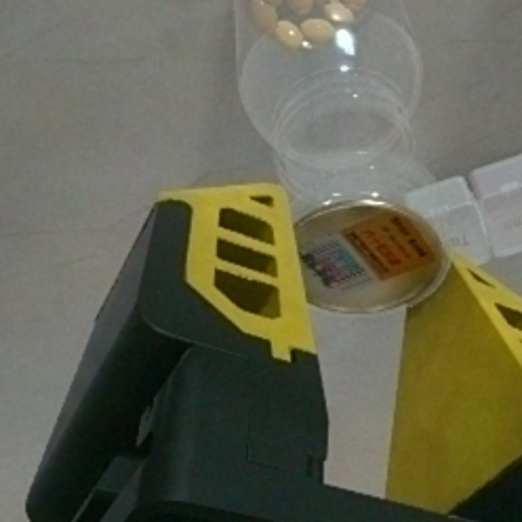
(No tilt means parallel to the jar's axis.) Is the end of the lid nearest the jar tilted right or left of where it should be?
right
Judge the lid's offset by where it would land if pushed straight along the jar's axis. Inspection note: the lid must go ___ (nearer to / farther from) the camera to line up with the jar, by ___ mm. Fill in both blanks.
Nearer to, 1.6 mm
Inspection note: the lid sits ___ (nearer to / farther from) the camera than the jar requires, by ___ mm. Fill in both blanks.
Farther from, 1.6 mm
